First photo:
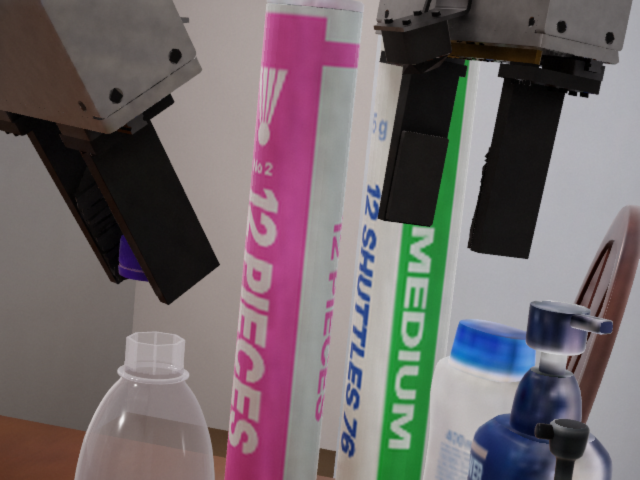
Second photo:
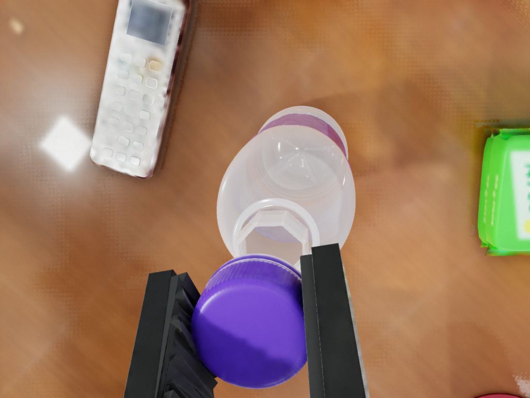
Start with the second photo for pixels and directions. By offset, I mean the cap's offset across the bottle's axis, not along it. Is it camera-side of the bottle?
No.
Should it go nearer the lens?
Yes
